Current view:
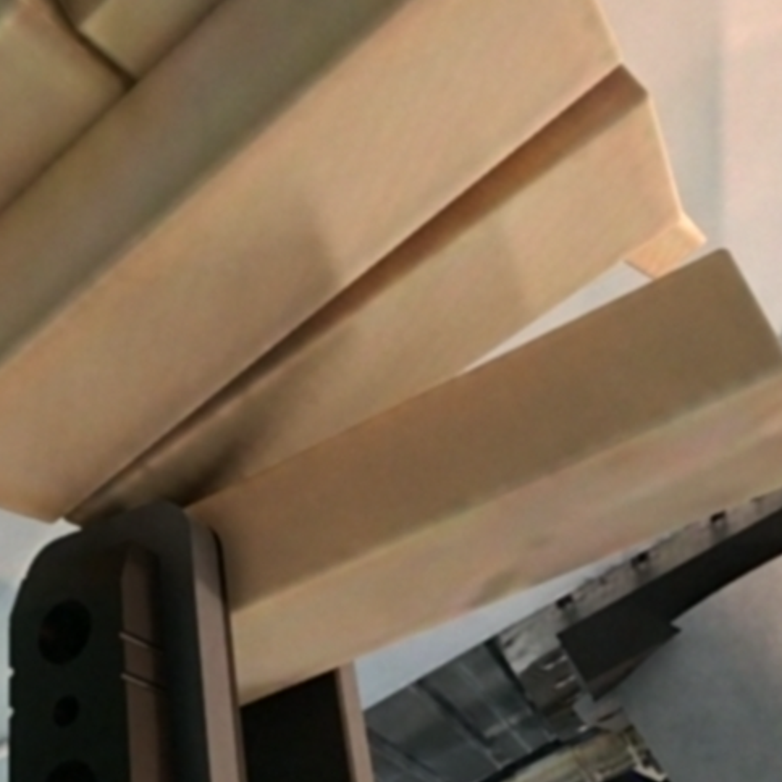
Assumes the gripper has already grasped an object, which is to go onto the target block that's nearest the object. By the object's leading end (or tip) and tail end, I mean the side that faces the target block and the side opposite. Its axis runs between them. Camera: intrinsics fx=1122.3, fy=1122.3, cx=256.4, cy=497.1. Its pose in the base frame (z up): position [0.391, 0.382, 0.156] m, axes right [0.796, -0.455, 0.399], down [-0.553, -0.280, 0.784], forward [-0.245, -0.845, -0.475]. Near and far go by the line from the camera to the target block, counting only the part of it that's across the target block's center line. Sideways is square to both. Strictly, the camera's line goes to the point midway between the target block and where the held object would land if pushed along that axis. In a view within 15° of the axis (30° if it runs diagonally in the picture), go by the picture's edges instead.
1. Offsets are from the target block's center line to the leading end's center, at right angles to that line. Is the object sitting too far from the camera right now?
Yes
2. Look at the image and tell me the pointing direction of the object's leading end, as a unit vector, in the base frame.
[0.19, -0.11, -0.98]
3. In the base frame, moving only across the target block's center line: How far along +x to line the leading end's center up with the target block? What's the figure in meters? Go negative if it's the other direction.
0.0023
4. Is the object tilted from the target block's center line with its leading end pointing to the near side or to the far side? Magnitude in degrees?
Far side, 5°
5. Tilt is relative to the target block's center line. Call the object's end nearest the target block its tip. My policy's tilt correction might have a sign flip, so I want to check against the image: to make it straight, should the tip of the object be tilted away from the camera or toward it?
The tip should be tilted toward the camera.
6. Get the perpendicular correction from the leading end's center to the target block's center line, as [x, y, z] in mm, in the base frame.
[2.3, 4.5, 0.0]
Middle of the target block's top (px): (377, 370)
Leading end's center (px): (414, 461)
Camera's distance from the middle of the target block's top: 12.9 cm
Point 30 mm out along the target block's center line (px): (511, 588)
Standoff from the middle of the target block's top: 0.0099 m
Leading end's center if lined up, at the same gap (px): (418, 436)
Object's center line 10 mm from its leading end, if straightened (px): (457, 532)
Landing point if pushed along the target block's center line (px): (375, 396)
